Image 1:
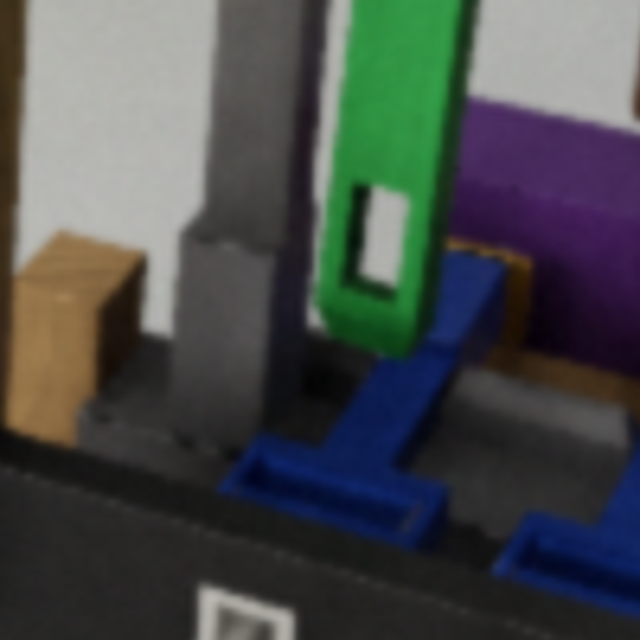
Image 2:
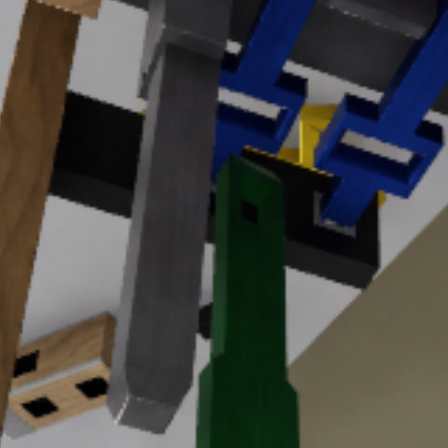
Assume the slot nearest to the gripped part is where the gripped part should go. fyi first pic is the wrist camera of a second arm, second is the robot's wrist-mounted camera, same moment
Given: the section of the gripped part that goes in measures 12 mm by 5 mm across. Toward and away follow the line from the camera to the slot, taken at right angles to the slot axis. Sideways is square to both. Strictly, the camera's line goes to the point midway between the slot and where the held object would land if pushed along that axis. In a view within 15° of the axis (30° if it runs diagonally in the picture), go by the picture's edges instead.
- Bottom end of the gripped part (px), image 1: (369,347)
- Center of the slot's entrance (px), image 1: (331,491)
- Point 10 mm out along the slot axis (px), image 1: (339,416)
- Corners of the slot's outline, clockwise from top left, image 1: (264,454), (421,499), (402,530), (243,483)
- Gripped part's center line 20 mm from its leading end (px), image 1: (391,182)
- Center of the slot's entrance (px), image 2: (240,111)
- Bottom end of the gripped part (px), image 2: (250,166)
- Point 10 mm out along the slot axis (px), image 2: (238,145)
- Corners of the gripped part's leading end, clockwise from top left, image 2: (231,149), (277,172), (268,184), (223,161)
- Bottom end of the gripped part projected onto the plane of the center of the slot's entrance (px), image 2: (254,103)
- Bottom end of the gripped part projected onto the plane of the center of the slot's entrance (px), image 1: (355,484)
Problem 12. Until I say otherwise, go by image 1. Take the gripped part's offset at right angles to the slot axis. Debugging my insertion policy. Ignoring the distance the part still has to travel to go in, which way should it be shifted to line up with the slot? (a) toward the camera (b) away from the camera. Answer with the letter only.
a
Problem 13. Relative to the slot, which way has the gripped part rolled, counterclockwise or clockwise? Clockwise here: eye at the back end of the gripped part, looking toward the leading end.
Clockwise
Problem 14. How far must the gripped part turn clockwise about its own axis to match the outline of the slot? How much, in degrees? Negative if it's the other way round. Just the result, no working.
-10
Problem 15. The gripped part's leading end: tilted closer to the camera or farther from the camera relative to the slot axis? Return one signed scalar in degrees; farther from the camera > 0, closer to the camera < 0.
-6
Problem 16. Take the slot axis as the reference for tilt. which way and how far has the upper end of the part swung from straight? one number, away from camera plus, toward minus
+6°
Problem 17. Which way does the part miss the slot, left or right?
right
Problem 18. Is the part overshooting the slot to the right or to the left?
right
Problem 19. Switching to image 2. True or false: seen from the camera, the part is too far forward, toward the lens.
True
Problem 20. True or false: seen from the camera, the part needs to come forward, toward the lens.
False
